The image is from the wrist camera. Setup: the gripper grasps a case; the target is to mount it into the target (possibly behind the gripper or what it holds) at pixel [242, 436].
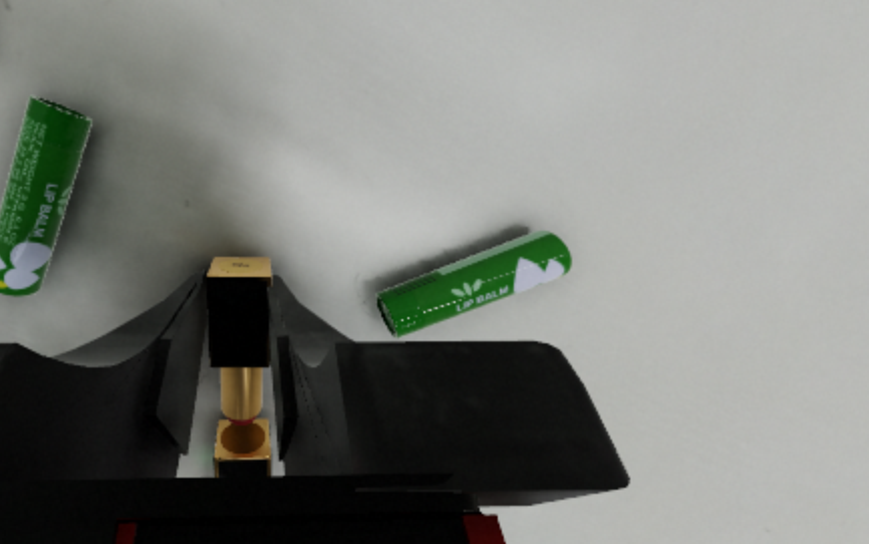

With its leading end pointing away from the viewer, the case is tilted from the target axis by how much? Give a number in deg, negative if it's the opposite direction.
+2
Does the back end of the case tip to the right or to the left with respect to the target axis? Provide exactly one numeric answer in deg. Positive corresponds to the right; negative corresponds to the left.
+1
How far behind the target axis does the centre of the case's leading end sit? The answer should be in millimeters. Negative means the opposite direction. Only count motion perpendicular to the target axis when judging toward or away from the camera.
+3.1
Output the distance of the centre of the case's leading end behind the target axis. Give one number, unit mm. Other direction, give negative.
+3.1
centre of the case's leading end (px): [241, 416]
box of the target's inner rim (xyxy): [220, 421, 265, 454]
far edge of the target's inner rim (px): [242, 421]
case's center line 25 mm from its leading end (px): [241, 365]
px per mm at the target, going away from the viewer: 1.7
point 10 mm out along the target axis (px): [242, 416]
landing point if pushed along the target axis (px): [242, 431]
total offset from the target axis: 3.1 mm
